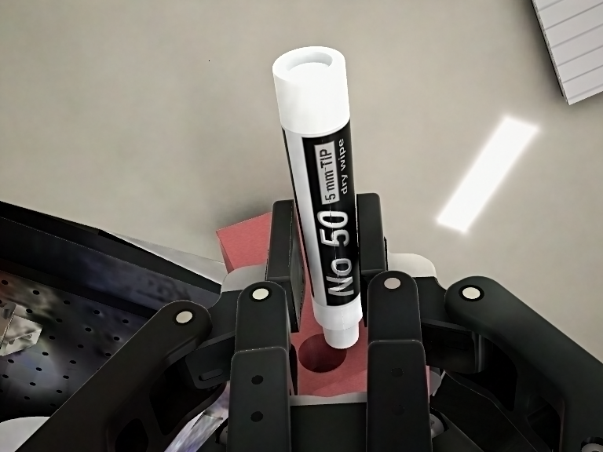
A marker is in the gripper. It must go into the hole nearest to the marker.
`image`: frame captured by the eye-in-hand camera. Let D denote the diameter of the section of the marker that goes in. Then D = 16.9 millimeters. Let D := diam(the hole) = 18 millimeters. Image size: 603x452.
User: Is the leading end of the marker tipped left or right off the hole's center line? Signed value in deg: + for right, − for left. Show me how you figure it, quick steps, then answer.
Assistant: Leading end at (341, 335)
50 mm back along its center line: (328, 228)
If it were straight, that would be at (326, 227)
The difference has a component of 1.9 px right
At about 3.31 px/mm, that's 1.9 / 3.31 = 0.6 mm
Its back end leans asin(0.6 / 50) = 1° that way, so its leading end points left
Final answer: -1

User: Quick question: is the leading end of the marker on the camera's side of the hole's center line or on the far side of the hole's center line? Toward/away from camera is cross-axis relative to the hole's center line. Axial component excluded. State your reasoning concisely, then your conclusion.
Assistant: Leading end at (341, 335), hole at (322, 352)
Gap along the axis ≈ 11.5 mm
Pushed straight in, it lands at (344, 355)
Its miss has a component of 6.6 px towards the camera
Scale that way ≈ 2.18 px/mm
Offset = 6.6 / 2.18 = 3.0 mm
Final answer: camera's side

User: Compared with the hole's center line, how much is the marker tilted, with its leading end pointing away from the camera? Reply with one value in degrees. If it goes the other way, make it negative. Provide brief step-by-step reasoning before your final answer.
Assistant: Leading end at (341, 335)
50 mm back along its center line: (328, 228)
If it were straight, that would be at (326, 227)
The difference has a component of 0.9 px towards the camera
At about 2.13 px/mm, that's 0.9 / 2.13 = 0.4 mm
Its back end leans asin(0.4 / 50) = 0° that way
Final answer: 0
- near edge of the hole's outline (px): (325, 372)
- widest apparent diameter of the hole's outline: 49 px
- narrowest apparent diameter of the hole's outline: 39 px
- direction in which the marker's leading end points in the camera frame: [0.12, 0.76, 0.64]
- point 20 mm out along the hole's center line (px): (315, 316)
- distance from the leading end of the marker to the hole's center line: 8.4 mm
